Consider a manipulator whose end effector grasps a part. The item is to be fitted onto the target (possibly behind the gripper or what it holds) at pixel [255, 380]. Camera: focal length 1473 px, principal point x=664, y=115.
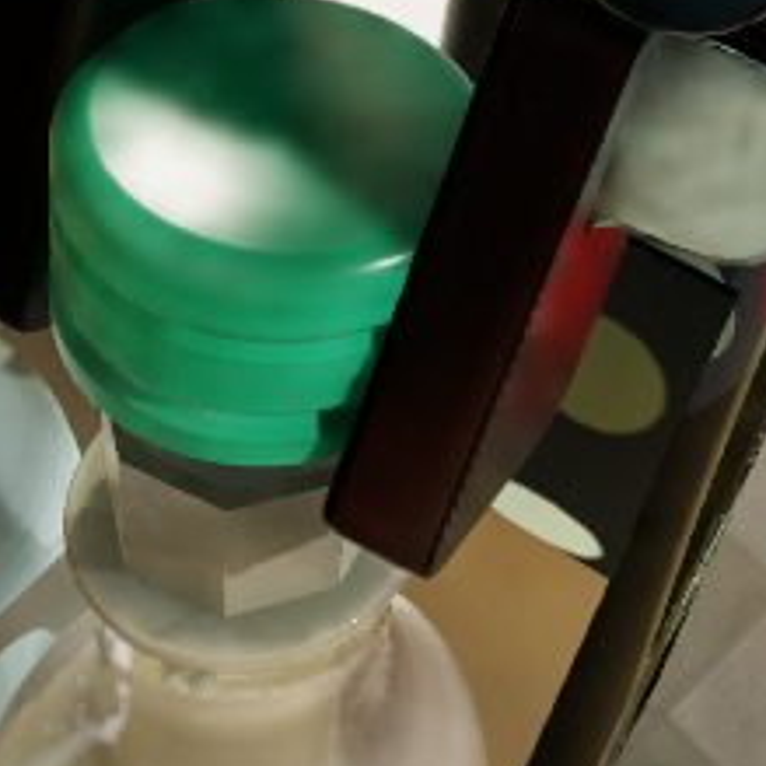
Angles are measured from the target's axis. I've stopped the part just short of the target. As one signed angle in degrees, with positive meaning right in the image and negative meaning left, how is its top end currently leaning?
3°
